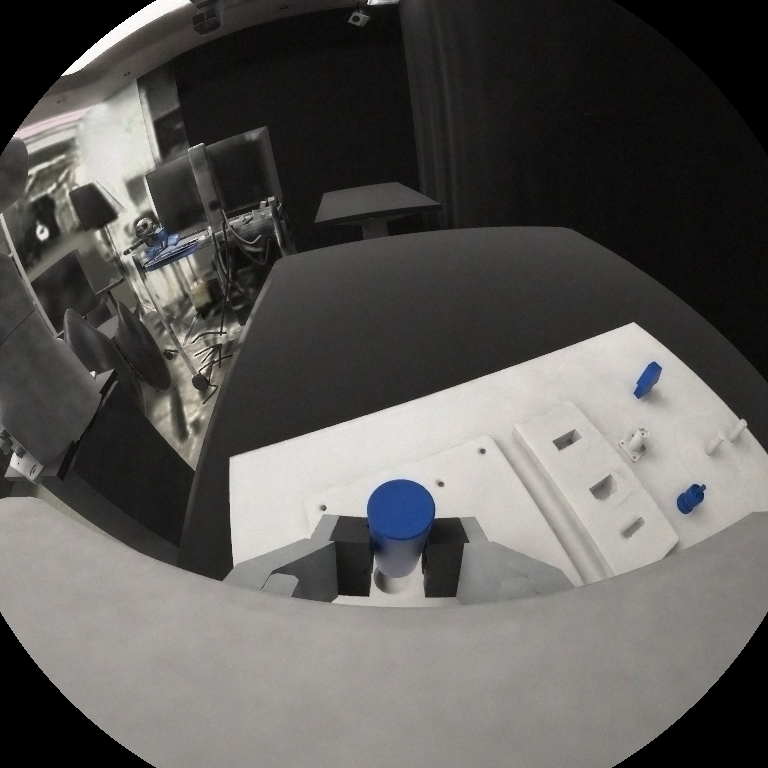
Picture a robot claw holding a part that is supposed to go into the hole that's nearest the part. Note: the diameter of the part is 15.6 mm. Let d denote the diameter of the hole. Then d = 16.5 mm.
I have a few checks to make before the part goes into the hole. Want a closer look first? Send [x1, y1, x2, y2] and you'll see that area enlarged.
[320, 490, 470, 640]
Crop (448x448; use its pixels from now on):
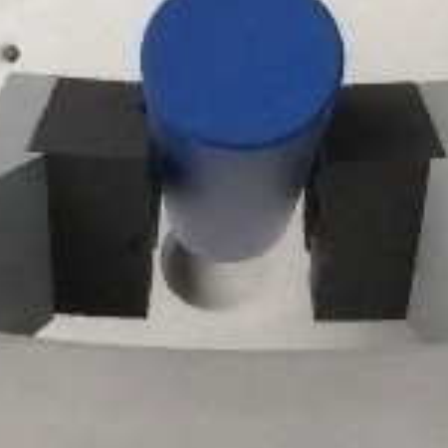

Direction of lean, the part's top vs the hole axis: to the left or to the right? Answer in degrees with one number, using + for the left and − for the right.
-6

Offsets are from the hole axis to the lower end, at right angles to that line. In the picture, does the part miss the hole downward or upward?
It misses upward in the picture.

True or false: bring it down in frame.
True

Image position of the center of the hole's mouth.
[216, 257]

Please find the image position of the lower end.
[229, 203]

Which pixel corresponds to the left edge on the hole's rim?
[160, 258]

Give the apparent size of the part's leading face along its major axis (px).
128

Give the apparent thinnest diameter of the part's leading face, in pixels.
117

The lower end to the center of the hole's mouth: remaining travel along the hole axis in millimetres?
Hard to tell from nearly end-on: probably 21 to 36 mm. A look from the side would help.

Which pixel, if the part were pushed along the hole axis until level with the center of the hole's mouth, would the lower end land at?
[244, 246]

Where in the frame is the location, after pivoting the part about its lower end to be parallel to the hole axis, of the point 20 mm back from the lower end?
[212, 159]

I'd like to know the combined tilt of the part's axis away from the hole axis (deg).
6
